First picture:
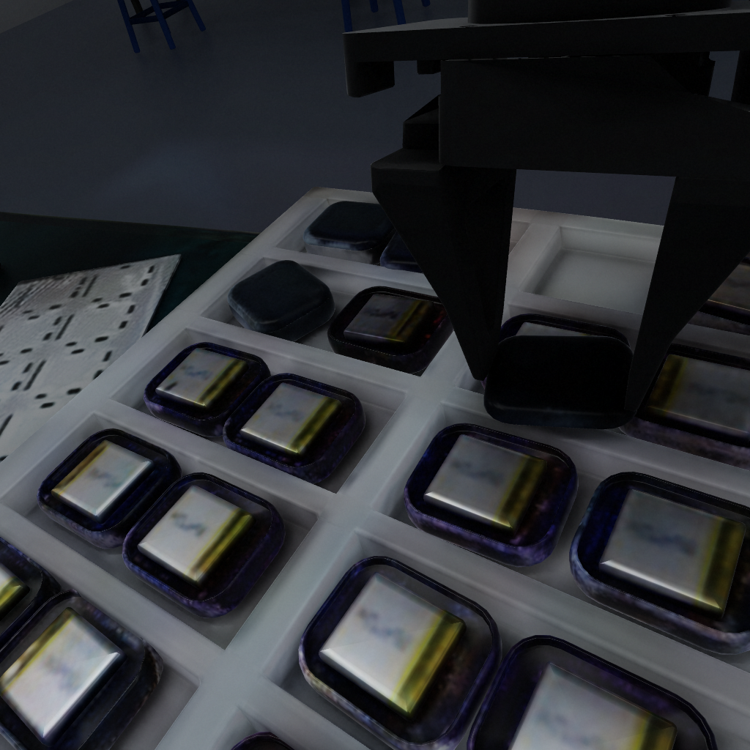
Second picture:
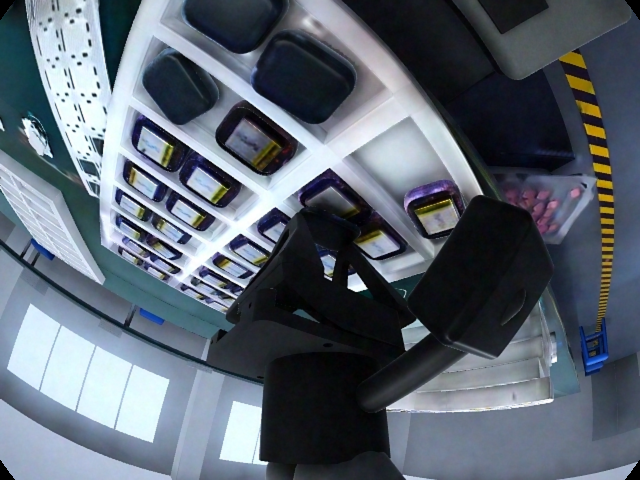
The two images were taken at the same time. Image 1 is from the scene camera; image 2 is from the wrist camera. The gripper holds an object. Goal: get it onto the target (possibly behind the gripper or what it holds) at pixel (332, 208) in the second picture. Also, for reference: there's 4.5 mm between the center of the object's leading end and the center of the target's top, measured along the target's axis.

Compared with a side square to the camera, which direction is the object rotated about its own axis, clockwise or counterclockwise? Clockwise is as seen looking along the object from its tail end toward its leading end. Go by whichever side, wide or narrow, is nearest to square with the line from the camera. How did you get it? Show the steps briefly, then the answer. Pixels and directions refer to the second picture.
Across its leading end, its midline runs from [295, 217] to [352, 241]
Square to the camera, that would run from [293, 223] to [356, 236]
So it's rolled about 19° clockwise
Final answer: clockwise
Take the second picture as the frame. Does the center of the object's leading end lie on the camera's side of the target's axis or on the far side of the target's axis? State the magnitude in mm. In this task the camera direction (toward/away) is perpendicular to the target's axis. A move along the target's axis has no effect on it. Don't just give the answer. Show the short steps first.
The second picture: leading end at [324, 229], target at [332, 208]
The first picture: leading end at [559, 380], target at [548, 350]
Let g be the gap along the axis, d the offset away from the second picture's camera, and s the offset to the right in the second picture
s ≈ -2.1 mm
In the second picture it looks 16.1 mm out along the axis: 0.74 g + 0.67 d + 0.01 s = 16.1
In the first picture it looks -9.6 mm out along the axis: 0.73 g - 0.66 d + 0.18 s = -9.6
Solving: g = 4.6 mm, d = 19.0 mm
Final answer: 19.0 mm to the far side
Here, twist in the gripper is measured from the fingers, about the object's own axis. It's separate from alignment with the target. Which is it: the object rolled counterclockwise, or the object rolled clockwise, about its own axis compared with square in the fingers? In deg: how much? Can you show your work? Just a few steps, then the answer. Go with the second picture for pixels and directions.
Across its leading end, its midline runs from [295, 217] to [352, 241]
Square in the fingers, that would run from [298, 213] to [348, 243]
So it's rolled about 11° counterclockwise
Final answer: 11° counterclockwise
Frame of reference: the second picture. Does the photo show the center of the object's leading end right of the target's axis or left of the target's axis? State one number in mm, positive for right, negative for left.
-2.1
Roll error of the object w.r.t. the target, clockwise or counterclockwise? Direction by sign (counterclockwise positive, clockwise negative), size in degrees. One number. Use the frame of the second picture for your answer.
18
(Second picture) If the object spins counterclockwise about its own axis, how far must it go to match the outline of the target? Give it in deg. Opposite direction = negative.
-18
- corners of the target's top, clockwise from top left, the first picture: [523, 319], [603, 335], [577, 387], [493, 366]
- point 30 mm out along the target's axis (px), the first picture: [546, 281]
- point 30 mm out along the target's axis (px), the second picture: [324, 244]
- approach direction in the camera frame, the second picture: [0.18, -0.80, 0.58]
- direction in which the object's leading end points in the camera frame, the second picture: [0.18, -0.82, 0.55]
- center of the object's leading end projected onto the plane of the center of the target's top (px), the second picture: [325, 224]
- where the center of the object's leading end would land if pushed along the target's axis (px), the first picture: [559, 389]
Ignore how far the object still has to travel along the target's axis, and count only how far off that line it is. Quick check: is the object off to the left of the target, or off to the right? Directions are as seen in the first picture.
It's off to the right.
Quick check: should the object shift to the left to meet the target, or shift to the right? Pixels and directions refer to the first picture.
It should shift to the left.
